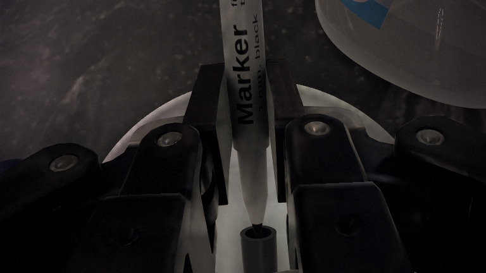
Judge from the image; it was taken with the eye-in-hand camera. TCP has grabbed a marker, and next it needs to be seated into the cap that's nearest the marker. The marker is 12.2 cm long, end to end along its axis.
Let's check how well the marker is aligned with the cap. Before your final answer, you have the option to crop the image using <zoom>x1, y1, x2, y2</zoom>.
<zoom>190, 123, 340, 273</zoom>
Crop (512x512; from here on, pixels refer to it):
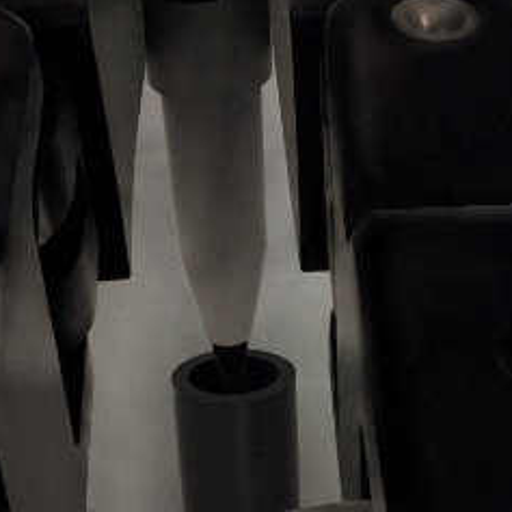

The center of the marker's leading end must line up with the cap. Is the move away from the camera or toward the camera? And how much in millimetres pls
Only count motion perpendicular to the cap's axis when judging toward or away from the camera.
Away, 9.7 mm

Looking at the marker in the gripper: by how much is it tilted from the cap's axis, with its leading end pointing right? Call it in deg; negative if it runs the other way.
1

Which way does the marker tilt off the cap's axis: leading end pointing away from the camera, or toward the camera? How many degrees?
Away, 15 degrees

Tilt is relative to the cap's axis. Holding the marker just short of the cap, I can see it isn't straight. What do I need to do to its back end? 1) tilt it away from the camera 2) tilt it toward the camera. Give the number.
1

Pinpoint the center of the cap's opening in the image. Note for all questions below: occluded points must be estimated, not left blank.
(233, 374)

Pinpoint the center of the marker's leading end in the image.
(233, 388)

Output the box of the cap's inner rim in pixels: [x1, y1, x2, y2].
[188, 355, 278, 394]

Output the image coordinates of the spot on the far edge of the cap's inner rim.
(232, 355)

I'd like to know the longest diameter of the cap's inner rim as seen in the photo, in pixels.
90 px

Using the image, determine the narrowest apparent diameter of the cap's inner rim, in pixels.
39 px

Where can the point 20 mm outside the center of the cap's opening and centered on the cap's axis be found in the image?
(222, 190)

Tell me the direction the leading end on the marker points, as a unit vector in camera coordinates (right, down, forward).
[0.07, 0.88, 0.46]

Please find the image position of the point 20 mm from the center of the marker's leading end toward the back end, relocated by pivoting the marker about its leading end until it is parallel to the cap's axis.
(221, 190)

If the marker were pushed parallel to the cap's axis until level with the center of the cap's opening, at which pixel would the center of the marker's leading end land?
(235, 417)

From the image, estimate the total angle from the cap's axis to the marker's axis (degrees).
15 degrees
